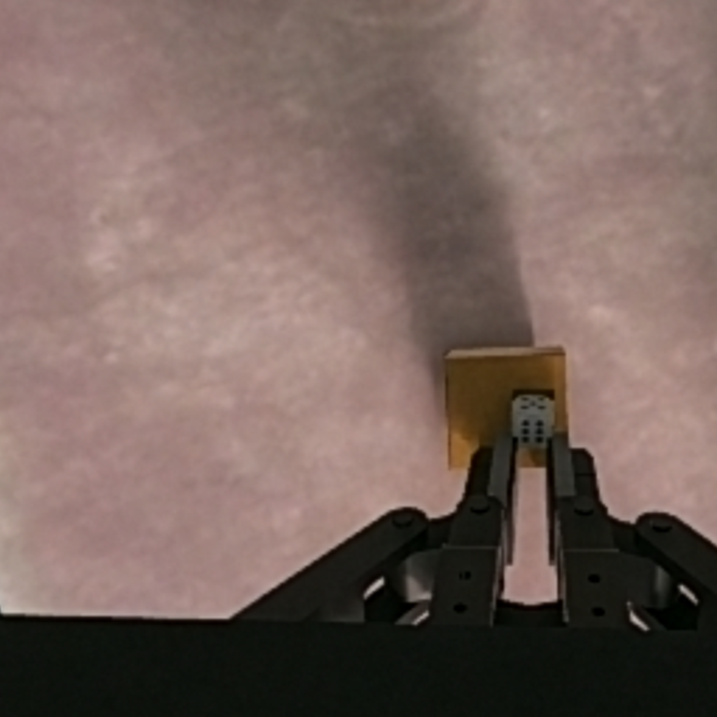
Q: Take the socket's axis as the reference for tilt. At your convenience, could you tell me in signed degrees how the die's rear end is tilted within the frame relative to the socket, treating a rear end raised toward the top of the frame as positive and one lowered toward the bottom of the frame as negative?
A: -15.6°
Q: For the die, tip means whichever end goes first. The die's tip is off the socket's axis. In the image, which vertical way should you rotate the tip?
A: Down
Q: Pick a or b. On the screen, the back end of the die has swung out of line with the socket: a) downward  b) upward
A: a
